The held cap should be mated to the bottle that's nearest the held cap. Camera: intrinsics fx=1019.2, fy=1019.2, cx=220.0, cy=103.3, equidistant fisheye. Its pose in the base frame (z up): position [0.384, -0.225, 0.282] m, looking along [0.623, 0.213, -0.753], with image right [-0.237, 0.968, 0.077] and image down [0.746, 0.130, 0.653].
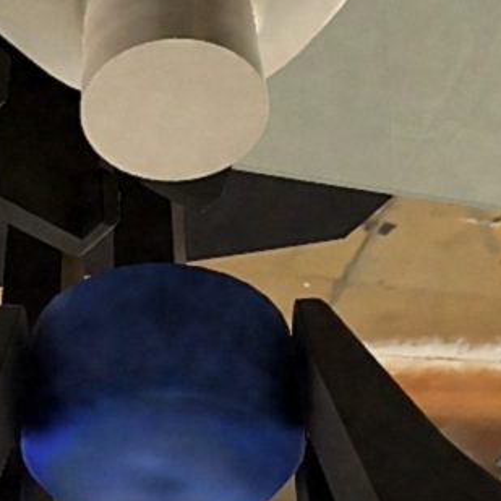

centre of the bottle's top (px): [175, 114]
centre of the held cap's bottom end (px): [161, 353]
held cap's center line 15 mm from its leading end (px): [163, 468]
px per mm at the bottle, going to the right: 7.8
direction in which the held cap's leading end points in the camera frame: [-0.05, -0.59, 0.81]
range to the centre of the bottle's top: 13.0 cm
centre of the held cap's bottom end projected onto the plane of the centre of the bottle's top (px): [151, 143]
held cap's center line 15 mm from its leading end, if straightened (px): [167, 474]
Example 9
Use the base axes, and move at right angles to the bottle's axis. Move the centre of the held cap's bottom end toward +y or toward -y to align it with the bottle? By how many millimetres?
+y, 1.9 mm
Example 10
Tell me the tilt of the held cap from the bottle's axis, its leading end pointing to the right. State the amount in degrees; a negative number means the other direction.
1
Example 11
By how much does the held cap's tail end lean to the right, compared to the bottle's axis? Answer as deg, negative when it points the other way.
-1
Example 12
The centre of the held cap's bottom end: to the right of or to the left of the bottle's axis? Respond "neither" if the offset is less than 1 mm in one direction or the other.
left
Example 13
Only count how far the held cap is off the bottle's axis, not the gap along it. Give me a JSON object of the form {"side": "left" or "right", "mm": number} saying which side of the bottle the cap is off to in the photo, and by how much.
{"side": "left", "mm": 3.2}
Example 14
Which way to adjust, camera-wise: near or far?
Near.
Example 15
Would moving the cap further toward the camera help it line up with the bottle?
Yes
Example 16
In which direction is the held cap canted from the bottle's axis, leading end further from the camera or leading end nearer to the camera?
further
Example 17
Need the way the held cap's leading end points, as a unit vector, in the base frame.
[0.08, 0.04, -1.00]
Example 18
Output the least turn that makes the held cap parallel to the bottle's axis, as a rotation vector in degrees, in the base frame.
[-2, 4, 0]
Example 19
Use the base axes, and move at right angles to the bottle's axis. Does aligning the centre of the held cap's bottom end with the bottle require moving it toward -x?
yes
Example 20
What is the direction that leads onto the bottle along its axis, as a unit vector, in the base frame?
[0.00, 0.00, -1.00]
